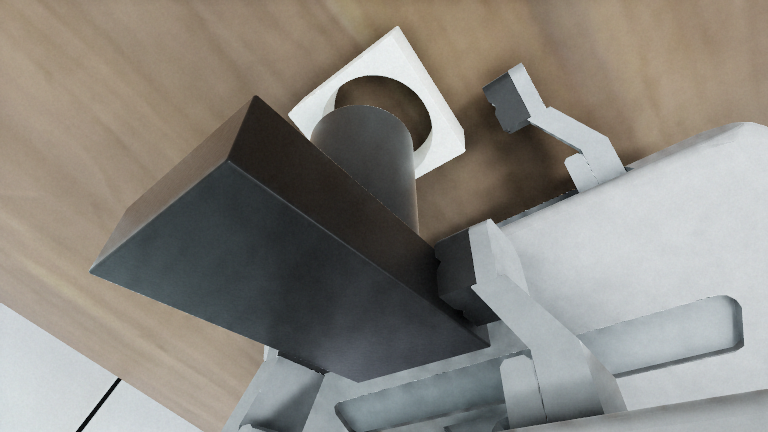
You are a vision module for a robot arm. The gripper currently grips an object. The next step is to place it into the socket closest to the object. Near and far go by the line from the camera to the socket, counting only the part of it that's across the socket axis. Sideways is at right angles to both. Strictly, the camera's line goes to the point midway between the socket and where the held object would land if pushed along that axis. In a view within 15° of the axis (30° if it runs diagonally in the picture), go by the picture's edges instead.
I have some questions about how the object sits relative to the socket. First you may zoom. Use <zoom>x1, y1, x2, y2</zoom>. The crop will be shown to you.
<zoom>230, 0, 630, 400</zoom>
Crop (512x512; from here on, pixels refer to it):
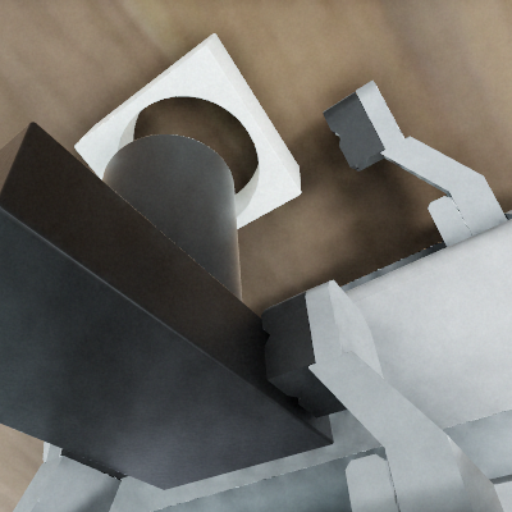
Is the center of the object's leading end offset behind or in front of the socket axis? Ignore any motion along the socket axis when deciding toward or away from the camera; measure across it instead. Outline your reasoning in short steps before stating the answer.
Leading end at (168, 190), socket at (186, 170)
Gap along the axis ≈ 9.3 mm
Pushed straight in, it lands at (174, 177)
Its miss has a component of 11.5 px away from the viewer
Scale that way ≈ 3.2 px/mm
Offset = 11.5 / 3.2 = 3.6 mm
Answer: Behind
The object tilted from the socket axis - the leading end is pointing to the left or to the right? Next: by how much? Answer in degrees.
12° left
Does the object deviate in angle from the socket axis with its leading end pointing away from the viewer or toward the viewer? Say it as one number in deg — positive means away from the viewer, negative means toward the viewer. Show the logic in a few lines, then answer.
Leading end at (168, 190)
50 mm back along its center line: (157, 343)
If it were straight, that would be at (119, 300)
The difference has a component of 31.2 px away from the viewer
At about 3.73 px/mm, that's 31.2 / 3.73 = 8.4 mm
Its back end leans asin(8.4 / 50) = 10° that way, so its leading end points toward the viewer
Answer: -10
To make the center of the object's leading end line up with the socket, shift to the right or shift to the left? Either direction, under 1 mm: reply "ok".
Right
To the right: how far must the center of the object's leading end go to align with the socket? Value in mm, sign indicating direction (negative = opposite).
2.4
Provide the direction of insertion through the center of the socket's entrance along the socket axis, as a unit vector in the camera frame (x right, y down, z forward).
[0.14, -0.56, 0.81]
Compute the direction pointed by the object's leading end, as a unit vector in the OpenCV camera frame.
[0.01, -0.75, 0.66]
